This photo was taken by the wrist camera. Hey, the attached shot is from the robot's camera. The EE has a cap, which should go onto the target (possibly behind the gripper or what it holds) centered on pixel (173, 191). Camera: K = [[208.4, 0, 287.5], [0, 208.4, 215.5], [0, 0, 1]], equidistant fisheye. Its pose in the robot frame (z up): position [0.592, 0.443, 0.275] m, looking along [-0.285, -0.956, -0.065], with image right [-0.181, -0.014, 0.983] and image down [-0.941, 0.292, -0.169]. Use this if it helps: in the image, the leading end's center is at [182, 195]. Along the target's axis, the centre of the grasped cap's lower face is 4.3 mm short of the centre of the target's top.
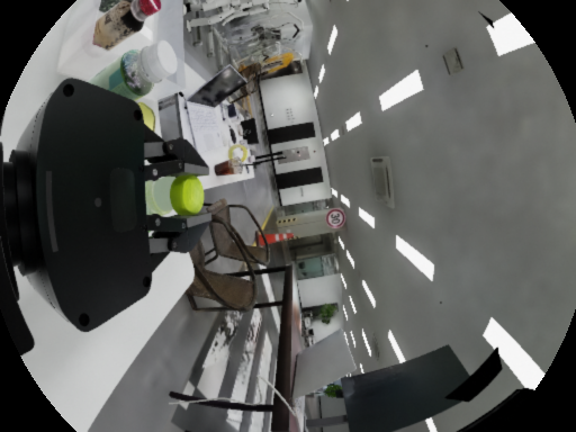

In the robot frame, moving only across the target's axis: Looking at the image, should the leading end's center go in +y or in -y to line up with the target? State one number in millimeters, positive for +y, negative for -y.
4.2

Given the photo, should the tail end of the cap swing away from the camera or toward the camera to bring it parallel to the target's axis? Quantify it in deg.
away, 7°

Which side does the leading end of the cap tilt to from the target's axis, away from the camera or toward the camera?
away

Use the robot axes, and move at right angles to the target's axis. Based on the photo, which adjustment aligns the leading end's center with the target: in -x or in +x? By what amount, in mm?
+x, 4.8 mm

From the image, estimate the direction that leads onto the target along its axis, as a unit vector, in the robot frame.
[0.00, 0.00, -1.00]

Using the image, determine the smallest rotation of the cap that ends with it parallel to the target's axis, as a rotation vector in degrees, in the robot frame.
[8, 6, 0]

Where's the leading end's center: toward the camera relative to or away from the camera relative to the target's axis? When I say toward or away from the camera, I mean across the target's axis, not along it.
away

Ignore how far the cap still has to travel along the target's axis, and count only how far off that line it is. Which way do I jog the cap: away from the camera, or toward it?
toward

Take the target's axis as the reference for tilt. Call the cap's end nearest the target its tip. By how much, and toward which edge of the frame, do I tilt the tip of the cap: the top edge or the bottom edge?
7° toward the bottom edge

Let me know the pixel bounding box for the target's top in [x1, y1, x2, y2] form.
[163, 175, 182, 208]

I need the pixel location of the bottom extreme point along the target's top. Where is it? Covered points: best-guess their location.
[177, 208]

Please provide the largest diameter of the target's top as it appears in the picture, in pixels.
34 px

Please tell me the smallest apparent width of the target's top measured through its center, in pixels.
18 px

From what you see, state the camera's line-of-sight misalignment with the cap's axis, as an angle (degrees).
52°

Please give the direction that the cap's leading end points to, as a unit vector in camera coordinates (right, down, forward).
[-0.99, 0.02, 0.16]

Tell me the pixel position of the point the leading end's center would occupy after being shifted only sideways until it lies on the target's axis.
[178, 190]

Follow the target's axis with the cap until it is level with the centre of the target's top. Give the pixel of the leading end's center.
[178, 196]
